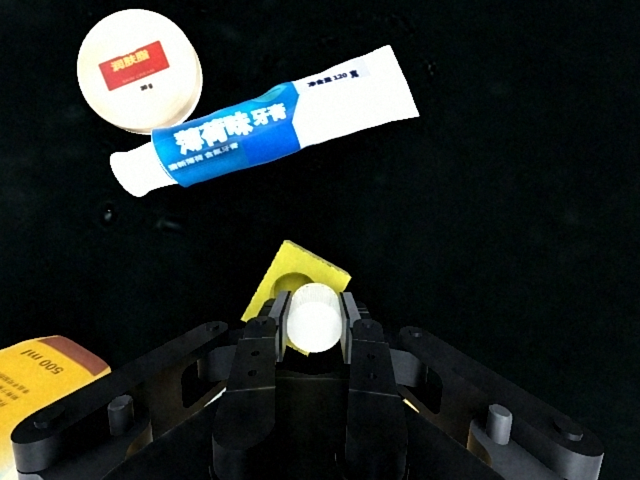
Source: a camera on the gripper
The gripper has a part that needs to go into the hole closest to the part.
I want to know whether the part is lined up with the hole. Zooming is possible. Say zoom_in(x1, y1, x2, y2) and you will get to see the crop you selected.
zoom_in(220, 220, 400, 400)
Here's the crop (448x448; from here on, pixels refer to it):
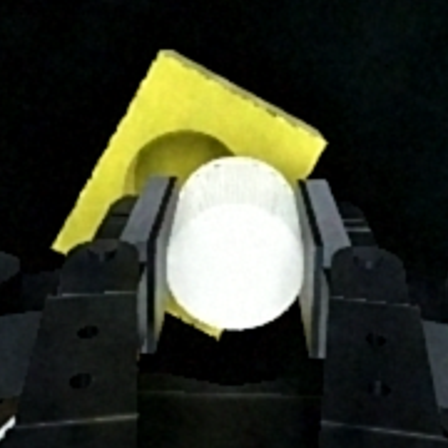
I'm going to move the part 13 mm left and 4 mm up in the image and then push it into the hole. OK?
No. Tilt the part's rear end 12° up in the image, pivoting on its leading end. Then make that move, and push it straight in.
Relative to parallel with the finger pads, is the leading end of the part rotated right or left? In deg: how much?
0°
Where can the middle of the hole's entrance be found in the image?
(185, 191)
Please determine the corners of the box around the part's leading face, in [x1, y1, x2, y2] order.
[176, 156, 296, 266]
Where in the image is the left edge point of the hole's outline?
(123, 191)
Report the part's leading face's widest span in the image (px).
120 px
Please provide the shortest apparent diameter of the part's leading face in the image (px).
109 px
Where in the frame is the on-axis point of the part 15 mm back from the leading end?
(236, 244)
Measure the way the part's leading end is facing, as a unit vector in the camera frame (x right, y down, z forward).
[-0.01, -0.23, 0.97]
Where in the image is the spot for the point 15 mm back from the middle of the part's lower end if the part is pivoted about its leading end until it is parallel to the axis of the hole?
(235, 230)
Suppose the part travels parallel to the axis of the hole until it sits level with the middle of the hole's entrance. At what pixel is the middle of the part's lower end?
(237, 206)
